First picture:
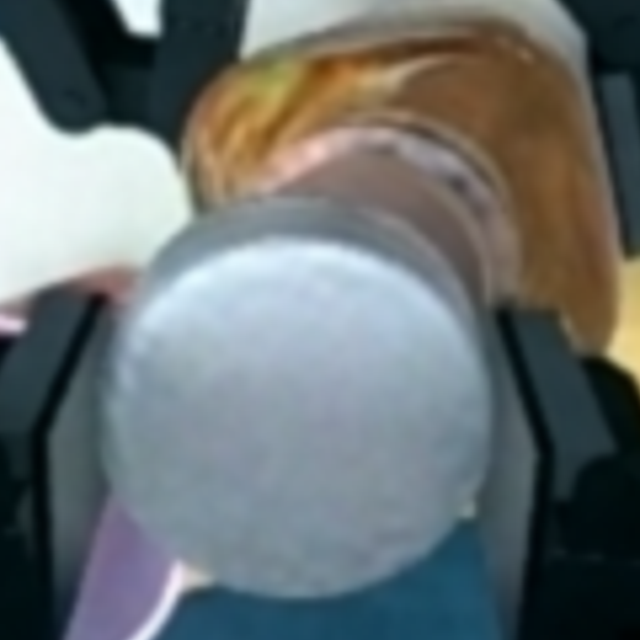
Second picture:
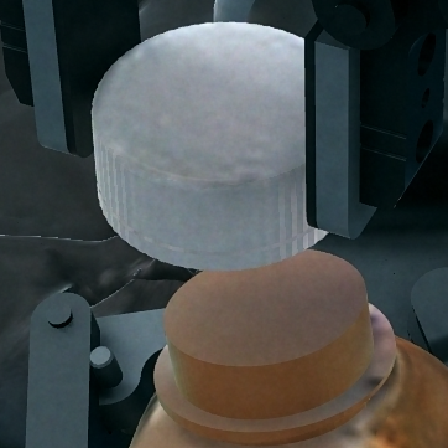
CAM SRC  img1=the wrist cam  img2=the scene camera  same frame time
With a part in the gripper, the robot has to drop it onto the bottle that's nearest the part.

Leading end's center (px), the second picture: [225, 184]

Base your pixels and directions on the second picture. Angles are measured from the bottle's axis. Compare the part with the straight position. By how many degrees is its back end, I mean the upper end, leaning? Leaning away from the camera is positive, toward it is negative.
-10.5°
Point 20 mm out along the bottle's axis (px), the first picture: [321, 343]
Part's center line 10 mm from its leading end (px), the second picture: [222, 134]
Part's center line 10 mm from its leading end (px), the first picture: [296, 402]
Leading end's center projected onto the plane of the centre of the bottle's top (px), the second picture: [249, 309]
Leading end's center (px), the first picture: [298, 364]

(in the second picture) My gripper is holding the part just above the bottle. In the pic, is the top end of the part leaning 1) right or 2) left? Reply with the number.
1
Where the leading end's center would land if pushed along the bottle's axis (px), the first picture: [337, 310]
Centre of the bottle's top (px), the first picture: [353, 299]
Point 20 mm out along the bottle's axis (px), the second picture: [243, 197]

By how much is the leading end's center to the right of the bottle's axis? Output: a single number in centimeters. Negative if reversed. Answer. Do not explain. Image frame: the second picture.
-0.24

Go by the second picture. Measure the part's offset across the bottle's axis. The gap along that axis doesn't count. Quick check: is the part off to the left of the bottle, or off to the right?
It's off to the left.

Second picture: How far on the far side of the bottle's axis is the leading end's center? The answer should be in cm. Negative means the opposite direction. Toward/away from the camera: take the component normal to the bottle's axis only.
-0.03
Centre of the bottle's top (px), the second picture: [264, 305]

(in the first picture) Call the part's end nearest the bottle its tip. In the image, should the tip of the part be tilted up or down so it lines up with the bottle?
down

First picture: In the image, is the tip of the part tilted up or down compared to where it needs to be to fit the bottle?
up
